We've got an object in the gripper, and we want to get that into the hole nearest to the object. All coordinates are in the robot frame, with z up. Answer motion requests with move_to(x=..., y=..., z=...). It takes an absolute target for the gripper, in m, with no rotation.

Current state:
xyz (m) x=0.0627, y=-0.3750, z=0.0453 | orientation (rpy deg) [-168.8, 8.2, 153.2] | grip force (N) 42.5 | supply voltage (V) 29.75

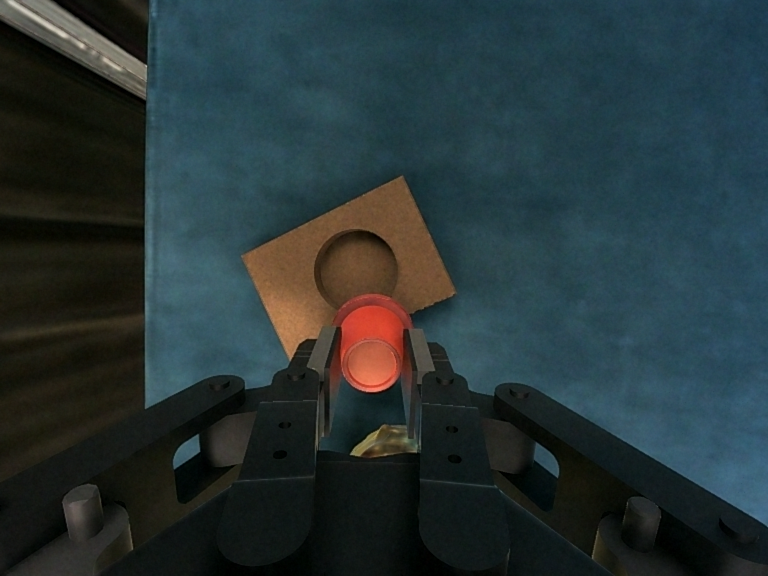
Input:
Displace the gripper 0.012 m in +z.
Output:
move_to(x=0.0627, y=-0.3750, z=0.0573)
